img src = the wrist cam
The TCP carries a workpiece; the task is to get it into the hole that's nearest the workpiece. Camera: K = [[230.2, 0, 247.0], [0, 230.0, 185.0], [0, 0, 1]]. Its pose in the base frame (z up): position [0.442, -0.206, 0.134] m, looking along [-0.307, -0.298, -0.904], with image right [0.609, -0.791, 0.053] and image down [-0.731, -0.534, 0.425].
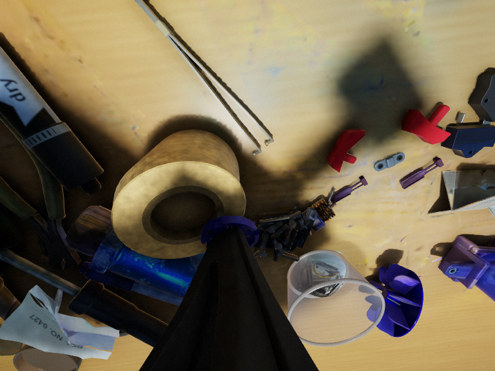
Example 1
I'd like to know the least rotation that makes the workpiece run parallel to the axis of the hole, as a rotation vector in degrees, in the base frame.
[6, 15, 6]
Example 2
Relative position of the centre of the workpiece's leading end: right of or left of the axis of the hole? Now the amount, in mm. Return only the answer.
right, 18.9 mm
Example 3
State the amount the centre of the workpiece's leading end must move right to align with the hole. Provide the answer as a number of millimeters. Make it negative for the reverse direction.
-18.9
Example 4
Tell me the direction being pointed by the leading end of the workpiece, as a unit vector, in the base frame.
[0.27, 0.24, -0.93]
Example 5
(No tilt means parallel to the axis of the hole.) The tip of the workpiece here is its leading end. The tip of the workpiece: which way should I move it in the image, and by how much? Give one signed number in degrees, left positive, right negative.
15.4°
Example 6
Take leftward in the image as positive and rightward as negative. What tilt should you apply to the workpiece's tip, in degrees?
15.4°
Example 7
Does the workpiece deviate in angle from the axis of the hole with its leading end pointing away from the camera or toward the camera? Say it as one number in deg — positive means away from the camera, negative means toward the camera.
-7.2
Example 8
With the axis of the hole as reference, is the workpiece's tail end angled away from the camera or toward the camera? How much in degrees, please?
away, 7.2°
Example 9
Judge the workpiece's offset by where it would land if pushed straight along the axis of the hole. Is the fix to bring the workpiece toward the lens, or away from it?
Toward the lens, 11.3 mm.
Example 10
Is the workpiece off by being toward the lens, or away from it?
Away from the lens, 11.3 mm.
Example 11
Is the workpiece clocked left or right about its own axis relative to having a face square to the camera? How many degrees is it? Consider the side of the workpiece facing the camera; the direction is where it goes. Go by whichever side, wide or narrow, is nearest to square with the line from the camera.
left, 22.4°
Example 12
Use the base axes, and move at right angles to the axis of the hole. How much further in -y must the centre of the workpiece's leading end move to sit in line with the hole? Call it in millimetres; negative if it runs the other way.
-19.9
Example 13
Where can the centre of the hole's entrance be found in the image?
(185, 217)
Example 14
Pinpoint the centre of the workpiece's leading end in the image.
(229, 223)
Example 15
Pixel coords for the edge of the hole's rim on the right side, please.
(217, 208)
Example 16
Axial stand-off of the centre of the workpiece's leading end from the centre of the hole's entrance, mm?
1.6 mm
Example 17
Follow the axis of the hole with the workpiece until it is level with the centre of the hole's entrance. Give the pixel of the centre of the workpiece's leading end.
(228, 221)
